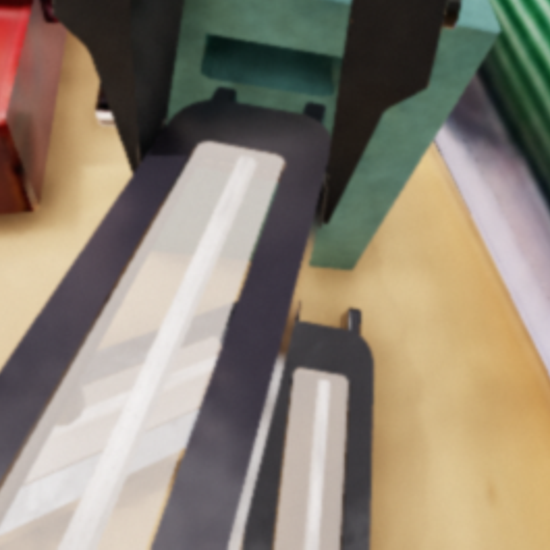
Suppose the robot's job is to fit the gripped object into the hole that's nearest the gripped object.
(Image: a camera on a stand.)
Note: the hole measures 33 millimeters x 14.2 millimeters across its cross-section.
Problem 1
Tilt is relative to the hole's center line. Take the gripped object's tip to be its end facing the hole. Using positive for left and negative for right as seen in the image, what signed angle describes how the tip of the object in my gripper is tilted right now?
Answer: -13°

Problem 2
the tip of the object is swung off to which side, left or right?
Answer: right

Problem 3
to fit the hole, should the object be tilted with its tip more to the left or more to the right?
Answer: left

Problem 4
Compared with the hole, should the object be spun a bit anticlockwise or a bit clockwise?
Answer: clockwise

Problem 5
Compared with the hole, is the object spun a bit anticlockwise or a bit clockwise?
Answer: anticlockwise

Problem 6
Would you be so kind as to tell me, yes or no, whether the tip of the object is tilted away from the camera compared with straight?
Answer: Yes

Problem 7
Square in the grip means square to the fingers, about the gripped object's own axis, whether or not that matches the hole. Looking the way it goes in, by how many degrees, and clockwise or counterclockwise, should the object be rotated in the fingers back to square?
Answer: It should be rotated 2° clockwise back to square.

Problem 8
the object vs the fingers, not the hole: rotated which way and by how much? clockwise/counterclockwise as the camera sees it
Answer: counterclockwise, 2°

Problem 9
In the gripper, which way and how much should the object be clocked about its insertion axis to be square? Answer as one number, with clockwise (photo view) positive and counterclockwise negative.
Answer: 2°
